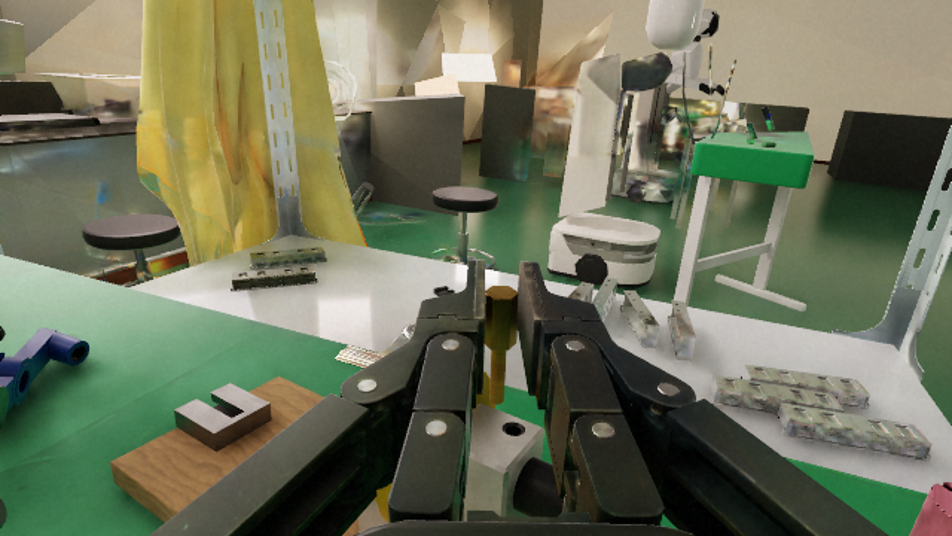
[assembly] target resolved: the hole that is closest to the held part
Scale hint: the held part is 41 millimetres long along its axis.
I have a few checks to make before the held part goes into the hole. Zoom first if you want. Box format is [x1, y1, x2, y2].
[420, 310, 570, 460]
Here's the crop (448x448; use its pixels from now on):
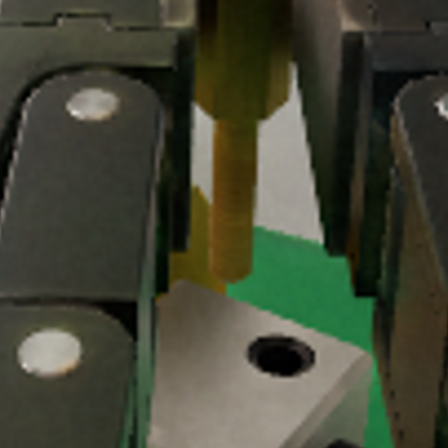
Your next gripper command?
Swing the held part's rear end 3° further from the camera, pivoting on its leading end. Move the held part 6.5 mm to the right. Then slide it straight in.
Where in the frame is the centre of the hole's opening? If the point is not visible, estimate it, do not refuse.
(280, 355)
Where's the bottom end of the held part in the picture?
(230, 274)
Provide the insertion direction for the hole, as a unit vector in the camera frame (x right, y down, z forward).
[-0.05, 0.94, 0.33]
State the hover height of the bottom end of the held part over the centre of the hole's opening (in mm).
10.3
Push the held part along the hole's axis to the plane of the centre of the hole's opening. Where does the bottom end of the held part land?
(224, 350)
